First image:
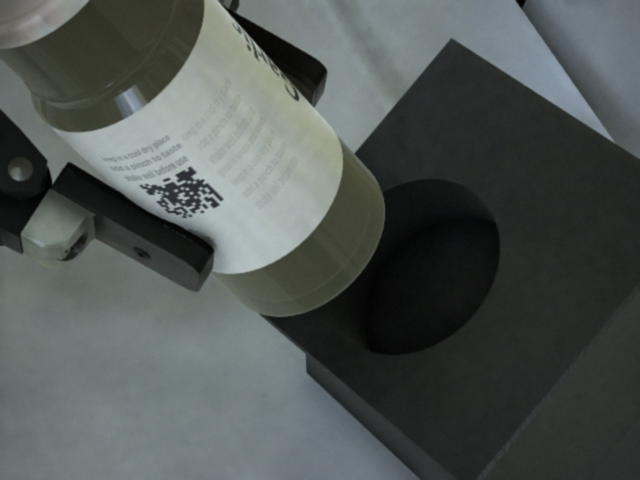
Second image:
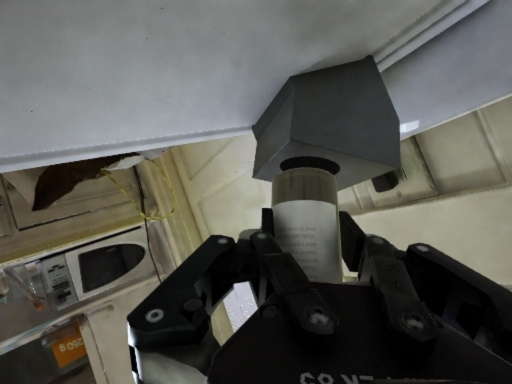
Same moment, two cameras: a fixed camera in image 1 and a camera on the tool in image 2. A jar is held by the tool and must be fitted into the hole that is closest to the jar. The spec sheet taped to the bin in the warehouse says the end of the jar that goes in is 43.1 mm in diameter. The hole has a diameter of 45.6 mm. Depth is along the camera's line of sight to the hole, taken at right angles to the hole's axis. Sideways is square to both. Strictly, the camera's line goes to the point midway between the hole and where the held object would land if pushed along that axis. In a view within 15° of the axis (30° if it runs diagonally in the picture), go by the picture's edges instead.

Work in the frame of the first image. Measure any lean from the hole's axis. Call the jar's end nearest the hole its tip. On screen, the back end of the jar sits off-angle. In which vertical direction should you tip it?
Down
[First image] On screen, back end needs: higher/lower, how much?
Lower, 2°
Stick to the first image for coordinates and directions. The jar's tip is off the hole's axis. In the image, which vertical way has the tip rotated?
Down
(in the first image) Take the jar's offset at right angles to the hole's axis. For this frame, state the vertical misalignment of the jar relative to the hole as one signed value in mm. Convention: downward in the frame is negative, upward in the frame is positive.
-12 mm
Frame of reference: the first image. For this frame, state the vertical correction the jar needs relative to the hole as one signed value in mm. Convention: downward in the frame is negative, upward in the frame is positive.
+12 mm
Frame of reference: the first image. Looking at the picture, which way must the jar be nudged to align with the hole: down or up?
Up
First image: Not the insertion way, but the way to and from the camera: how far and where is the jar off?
15 mm too far from the camera
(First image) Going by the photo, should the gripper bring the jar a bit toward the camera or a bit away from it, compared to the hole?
A bit toward the camera, 15 mm.
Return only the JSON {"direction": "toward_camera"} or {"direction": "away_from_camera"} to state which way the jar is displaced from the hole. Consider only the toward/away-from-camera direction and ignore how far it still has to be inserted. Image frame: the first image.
{"direction": "away_from_camera"}
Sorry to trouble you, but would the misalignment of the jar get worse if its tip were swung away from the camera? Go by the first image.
No
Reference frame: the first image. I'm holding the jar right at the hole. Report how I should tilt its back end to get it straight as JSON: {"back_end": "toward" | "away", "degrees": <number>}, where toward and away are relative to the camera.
{"back_end": "toward", "degrees": 6}
